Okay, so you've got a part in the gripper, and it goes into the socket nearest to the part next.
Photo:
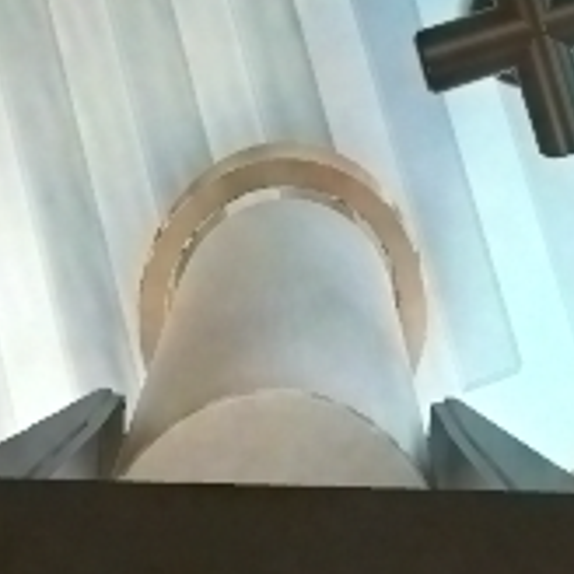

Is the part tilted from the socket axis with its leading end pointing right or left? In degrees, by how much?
1 degree right
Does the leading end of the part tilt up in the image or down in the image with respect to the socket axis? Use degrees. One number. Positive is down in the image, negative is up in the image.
1
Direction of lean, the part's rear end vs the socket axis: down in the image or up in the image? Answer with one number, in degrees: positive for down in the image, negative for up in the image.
-1
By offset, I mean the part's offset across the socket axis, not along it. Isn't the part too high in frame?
Yes
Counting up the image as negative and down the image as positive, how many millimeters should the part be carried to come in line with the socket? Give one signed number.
+2.0 mm
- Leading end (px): (284, 316)
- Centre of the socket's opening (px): (283, 312)
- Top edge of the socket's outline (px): (285, 186)
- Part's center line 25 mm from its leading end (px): (281, 369)
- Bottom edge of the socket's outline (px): (281, 444)
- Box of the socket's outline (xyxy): [166, 186, 399, 442]
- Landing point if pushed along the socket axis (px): (284, 297)
